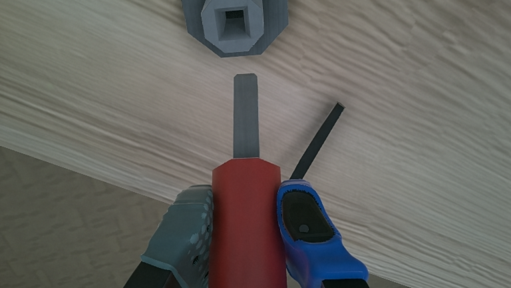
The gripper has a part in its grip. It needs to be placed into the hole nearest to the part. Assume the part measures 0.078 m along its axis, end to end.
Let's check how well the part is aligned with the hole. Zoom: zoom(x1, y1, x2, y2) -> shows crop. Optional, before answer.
zoom(130, 0, 350, 220)
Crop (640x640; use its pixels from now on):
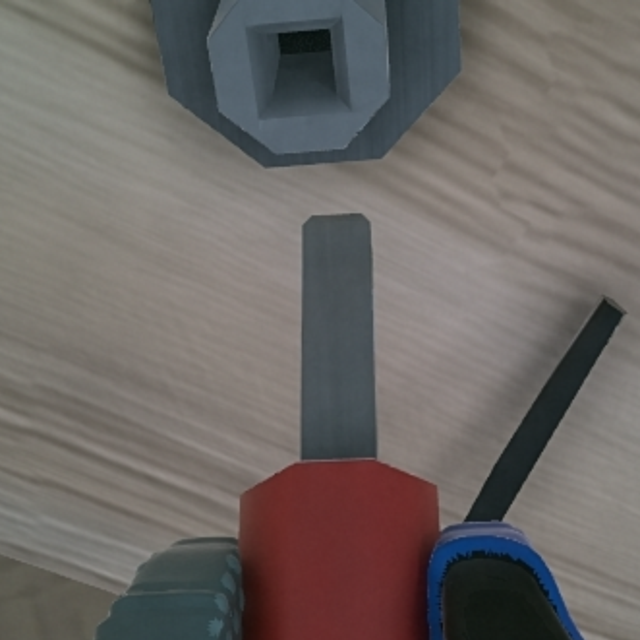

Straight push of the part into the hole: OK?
No. Tilt the part's rear end 4 deg to the left and 23 deg toward the viewer, pivoting on its leading end. Shift the part 6.8 mm to the left and 4.4 mm toward the viewer. Then guide it straight in.

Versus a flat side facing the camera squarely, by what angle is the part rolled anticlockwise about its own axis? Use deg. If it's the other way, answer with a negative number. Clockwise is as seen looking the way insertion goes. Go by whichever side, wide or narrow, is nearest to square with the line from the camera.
4

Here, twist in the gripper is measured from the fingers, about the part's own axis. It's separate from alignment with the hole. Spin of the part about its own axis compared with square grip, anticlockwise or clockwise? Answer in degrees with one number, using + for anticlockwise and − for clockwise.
-2

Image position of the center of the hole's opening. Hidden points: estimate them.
[299, 69]

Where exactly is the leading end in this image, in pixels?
[338, 229]

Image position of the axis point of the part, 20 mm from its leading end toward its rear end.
[339, 379]

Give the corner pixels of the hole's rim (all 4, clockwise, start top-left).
[249, 29], [338, 21], [347, 108], [261, 115]

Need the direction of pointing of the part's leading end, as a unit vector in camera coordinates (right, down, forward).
[-0.02, -0.87, 0.50]

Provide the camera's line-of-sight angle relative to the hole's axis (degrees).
20

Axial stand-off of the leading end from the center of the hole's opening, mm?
36.5 mm

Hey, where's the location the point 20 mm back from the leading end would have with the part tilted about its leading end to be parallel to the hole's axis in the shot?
[332, 323]

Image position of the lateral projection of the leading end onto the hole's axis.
[281, 187]

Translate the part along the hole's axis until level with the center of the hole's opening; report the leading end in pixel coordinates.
[345, 106]
